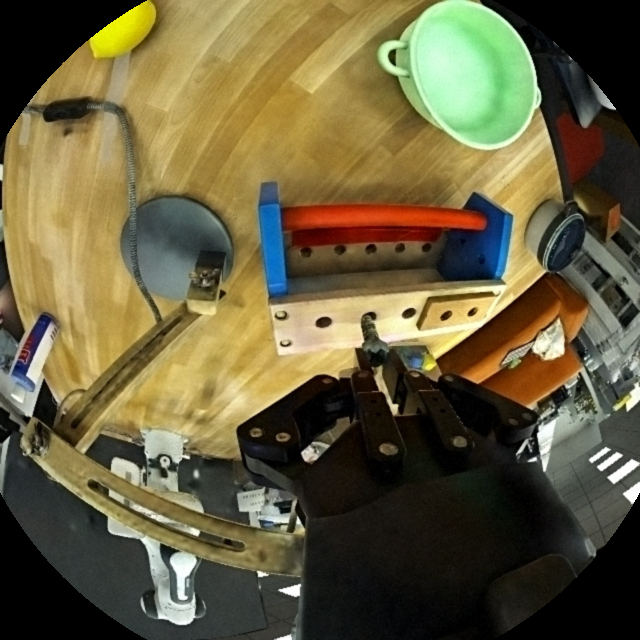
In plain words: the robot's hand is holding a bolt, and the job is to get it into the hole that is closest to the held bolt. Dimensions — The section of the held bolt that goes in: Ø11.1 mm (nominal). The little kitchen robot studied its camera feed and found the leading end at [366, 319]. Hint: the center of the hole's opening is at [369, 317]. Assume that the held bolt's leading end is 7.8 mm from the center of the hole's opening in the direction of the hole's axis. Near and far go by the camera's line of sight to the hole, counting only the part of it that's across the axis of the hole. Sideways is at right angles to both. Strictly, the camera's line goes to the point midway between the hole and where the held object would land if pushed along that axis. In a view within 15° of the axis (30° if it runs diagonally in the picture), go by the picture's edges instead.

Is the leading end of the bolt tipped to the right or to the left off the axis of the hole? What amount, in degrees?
3° right
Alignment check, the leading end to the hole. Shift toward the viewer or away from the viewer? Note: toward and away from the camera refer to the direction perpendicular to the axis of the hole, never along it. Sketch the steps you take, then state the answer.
Leading end at [366, 319], hole at [369, 317]
Gap along the axis ≈ 7.8 mm
Pushed straight in, it lands at [363, 312]
Its miss has a component of 6.9 px toward the viewer
Scale that way ≈ 0.72 px/mm
Offset = 6.9 / 0.72 = 9.6 mm
Answer: Away
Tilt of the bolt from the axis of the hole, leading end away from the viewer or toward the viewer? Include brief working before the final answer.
If it were straight, the bolt would be seen about 52° from end-on
It's seen about 31° from end-on
Its rear end leans 52 - 31 = 21° toward the viewer, so its leading end points away from the viewer
Answer: Away
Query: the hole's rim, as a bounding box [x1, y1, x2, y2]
[361, 312, 376, 322]
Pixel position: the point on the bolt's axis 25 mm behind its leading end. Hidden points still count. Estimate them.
[370, 335]
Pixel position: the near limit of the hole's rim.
[367, 312]
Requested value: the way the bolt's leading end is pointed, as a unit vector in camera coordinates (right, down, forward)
[0.03, -0.51, 0.86]
